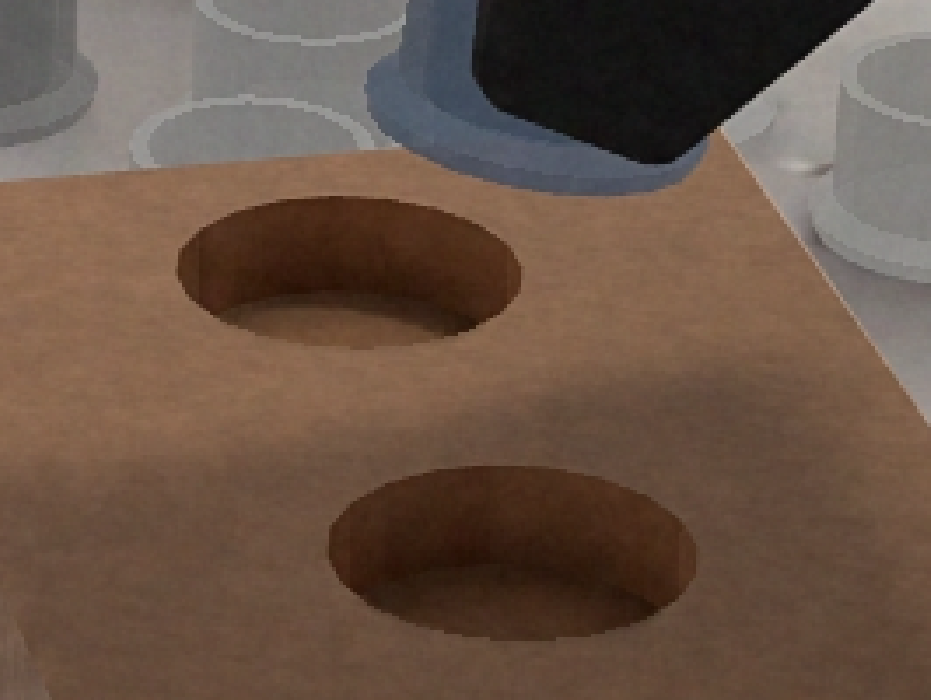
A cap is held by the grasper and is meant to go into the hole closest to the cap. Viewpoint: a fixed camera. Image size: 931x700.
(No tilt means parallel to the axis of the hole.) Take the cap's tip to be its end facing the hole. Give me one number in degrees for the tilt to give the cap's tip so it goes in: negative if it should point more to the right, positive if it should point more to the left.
-7°

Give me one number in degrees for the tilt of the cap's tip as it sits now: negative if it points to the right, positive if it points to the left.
+7°

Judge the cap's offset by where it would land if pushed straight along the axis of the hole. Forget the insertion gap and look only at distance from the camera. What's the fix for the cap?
Move it toward the camera.

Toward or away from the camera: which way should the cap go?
Toward the camera

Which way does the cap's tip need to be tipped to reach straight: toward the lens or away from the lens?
Away from the lens, by 4°.

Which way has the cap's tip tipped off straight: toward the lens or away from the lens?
Toward the lens, by 4°.
